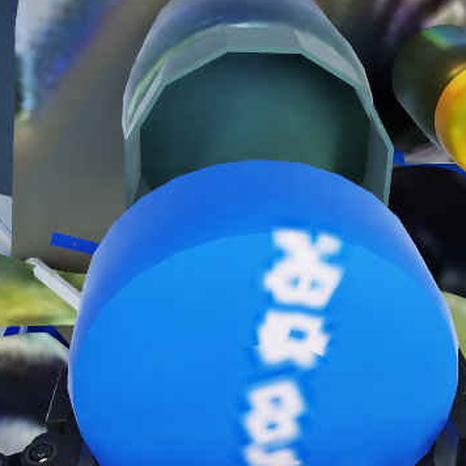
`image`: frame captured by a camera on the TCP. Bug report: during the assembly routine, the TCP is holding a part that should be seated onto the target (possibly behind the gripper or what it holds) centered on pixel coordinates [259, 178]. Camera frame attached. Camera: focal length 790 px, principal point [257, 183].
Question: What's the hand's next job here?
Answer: Swing the part's rear end 6 degrees towards the camera, pivoting on its leading end. Move the part 4.3 mm right and 18.2 mm towards the camera. Then push it straight on.
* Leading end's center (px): [256, 312]
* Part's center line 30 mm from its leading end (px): [266, 410]
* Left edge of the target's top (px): [123, 194]
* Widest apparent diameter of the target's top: 269 px
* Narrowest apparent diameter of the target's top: 250 px
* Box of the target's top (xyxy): [124, 45, 392, 296]
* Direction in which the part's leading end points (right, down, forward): [-0.06, -0.45, 0.89]
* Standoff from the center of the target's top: 32.1 mm
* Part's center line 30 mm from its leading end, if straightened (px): [264, 397]
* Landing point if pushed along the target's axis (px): [249, 247]
